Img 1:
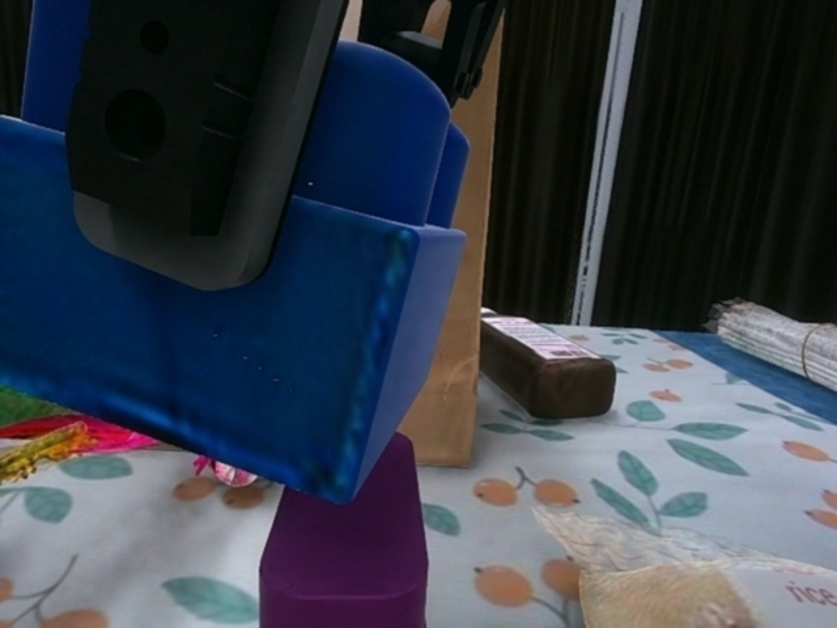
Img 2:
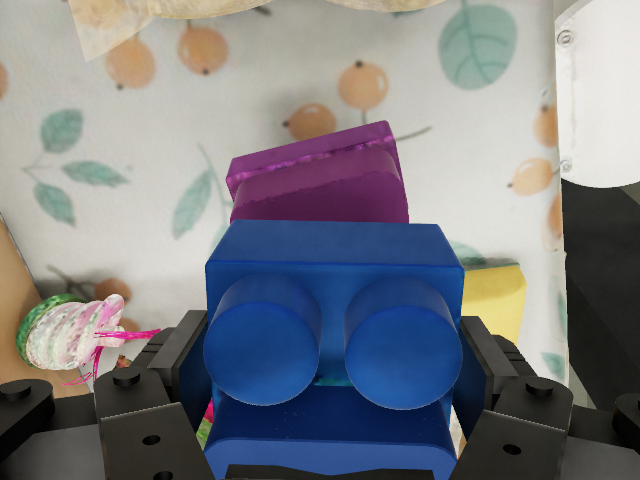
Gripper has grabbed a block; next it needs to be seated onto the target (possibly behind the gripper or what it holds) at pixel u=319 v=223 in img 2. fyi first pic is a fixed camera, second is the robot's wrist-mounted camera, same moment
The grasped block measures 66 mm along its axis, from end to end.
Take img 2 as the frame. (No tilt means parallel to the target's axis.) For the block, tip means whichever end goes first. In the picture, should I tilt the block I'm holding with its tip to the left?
Yes
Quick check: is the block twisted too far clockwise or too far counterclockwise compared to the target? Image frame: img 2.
clockwise
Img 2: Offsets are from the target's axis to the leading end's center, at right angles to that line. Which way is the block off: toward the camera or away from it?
Away from the camera, 20.9 mm.
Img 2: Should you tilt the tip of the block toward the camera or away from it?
toward
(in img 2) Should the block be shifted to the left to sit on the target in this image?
Yes
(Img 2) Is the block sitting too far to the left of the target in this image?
No
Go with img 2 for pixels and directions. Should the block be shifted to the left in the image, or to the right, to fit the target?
It should be shifted to the left.
